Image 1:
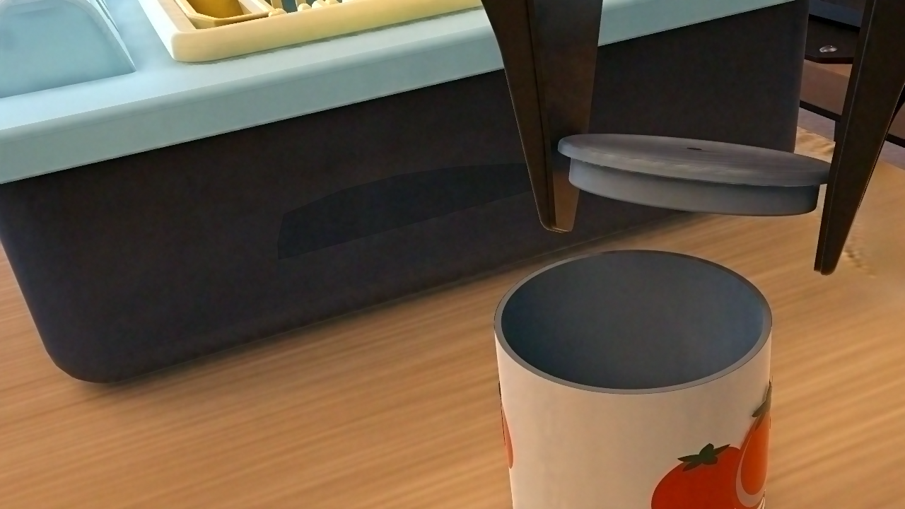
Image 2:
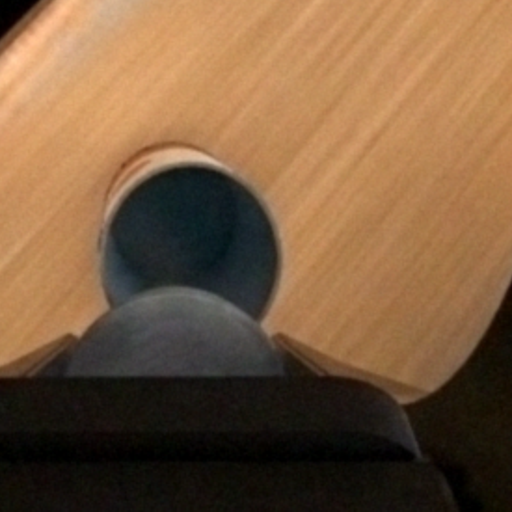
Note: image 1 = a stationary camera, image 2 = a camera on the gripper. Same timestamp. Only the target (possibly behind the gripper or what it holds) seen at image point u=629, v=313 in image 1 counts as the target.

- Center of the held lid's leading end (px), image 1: (689, 192)
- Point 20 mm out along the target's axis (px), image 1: (626, 202)
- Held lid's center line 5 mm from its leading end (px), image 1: (693, 163)
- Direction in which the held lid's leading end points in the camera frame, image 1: [-0.08, 0.97, 0.23]
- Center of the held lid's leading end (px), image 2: (174, 376)
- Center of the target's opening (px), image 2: (191, 257)
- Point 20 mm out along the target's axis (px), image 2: (201, 281)
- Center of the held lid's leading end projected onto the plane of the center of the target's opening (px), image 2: (170, 352)
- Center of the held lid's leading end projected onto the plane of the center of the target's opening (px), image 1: (688, 257)
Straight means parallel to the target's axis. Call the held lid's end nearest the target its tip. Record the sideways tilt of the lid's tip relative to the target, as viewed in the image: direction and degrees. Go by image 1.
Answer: Left, 7.7°
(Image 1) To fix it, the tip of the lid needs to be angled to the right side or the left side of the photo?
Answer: It needs to be angled to the right side.
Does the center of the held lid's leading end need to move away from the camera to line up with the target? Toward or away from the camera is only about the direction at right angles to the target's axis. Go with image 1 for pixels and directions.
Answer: No
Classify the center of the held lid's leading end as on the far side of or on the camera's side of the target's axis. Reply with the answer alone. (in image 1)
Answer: Far side
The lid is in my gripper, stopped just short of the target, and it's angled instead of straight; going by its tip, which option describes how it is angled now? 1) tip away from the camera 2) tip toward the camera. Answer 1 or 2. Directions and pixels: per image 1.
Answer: 2
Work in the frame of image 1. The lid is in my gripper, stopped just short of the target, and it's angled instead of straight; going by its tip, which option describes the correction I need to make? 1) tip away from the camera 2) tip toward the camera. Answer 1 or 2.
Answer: 1
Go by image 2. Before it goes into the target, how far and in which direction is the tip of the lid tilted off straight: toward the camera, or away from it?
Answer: 16.0° toward the camera
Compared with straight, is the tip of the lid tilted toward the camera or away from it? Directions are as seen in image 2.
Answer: The tip is tilted 16.0° toward the camera.
